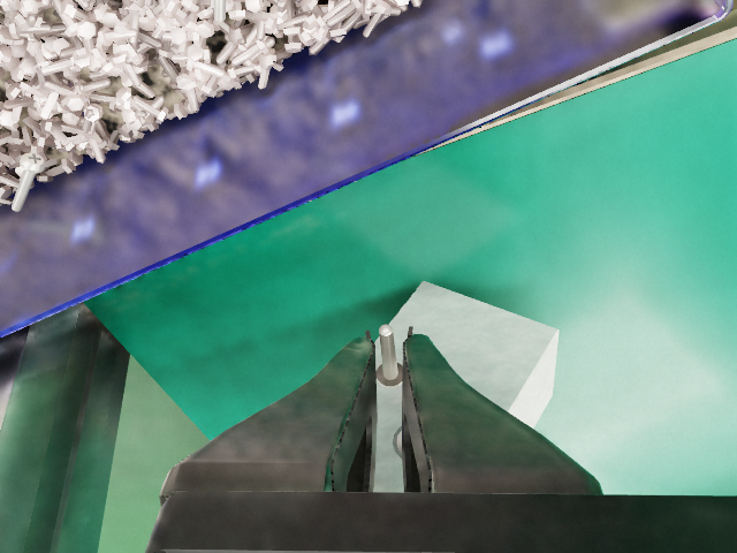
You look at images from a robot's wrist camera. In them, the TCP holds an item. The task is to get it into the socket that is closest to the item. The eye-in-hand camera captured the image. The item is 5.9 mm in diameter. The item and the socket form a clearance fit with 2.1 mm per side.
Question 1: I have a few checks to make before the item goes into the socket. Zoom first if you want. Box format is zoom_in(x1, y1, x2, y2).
zoom_in(250, 240, 540, 530)
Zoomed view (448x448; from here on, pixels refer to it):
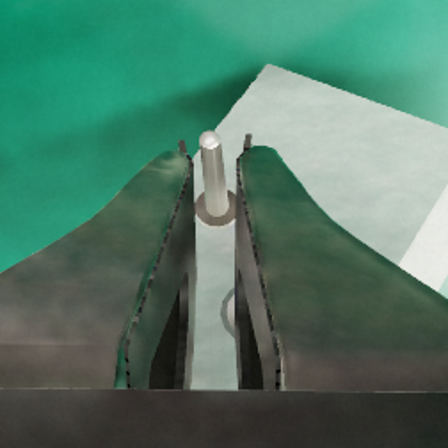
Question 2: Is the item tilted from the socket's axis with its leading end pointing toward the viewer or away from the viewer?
away
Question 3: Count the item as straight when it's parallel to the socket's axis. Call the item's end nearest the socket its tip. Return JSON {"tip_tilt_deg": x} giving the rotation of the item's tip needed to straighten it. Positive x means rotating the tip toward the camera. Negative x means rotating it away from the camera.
{"tip_tilt_deg": 10}
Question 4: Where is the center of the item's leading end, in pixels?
[218, 215]
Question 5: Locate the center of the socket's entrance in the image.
[262, 311]
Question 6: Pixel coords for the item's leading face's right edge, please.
[240, 213]
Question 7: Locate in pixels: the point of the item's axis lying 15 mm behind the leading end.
[211, 155]
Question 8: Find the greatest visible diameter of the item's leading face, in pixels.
45
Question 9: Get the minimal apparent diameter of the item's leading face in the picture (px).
39
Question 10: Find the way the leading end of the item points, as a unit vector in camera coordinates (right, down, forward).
[0.07, 0.59, 0.81]
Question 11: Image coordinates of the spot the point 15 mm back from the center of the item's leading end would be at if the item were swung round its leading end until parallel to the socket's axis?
[210, 138]
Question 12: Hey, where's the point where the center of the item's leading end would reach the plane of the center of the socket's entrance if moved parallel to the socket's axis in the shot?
[227, 314]
